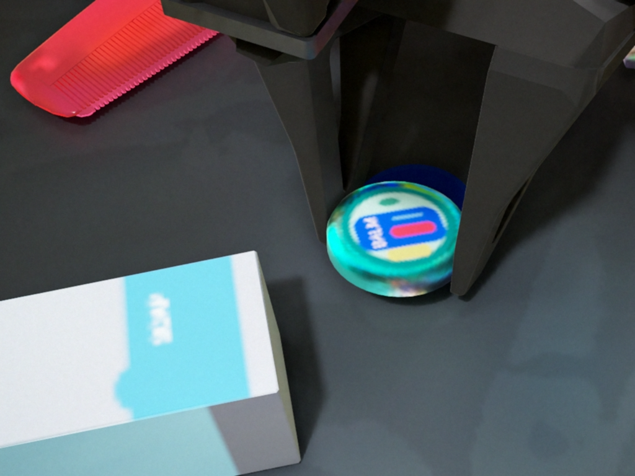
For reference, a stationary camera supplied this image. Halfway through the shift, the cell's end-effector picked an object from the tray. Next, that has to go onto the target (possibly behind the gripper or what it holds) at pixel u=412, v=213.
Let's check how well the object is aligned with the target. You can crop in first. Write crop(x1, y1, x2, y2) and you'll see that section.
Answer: crop(245, 70, 635, 460)
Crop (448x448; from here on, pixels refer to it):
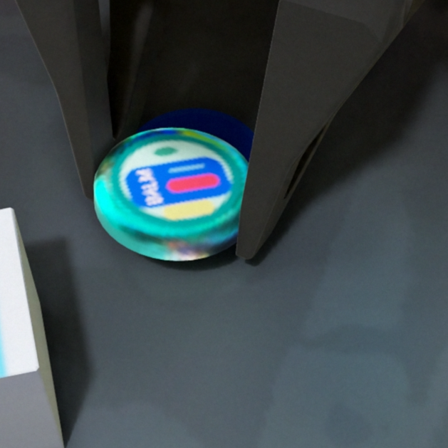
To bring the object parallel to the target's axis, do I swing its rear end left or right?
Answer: Left
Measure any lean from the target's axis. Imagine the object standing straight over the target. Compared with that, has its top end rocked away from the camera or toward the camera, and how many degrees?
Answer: Away from the camera, 9.6 degrees.
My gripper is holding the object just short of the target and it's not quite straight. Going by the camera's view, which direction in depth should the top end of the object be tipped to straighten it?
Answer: Toward the camera
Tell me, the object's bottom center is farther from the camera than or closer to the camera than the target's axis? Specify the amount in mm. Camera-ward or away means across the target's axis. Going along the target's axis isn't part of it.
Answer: Closer, 14.8 mm
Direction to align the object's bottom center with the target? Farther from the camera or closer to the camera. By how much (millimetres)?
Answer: Farther, 14.8 mm
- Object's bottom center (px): (174, 199)
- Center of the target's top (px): (192, 164)
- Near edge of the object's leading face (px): (178, 260)
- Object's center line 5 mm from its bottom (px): (175, 184)
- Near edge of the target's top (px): (196, 226)
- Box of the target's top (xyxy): [119, 108, 266, 226]
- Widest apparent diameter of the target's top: 148 px
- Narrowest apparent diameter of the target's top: 118 px
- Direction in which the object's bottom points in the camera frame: [0.01, 0.70, 0.71]
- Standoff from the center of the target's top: 7.2 mm
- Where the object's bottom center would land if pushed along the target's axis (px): (175, 217)
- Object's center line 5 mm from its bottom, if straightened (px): (173, 186)
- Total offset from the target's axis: 15.5 mm
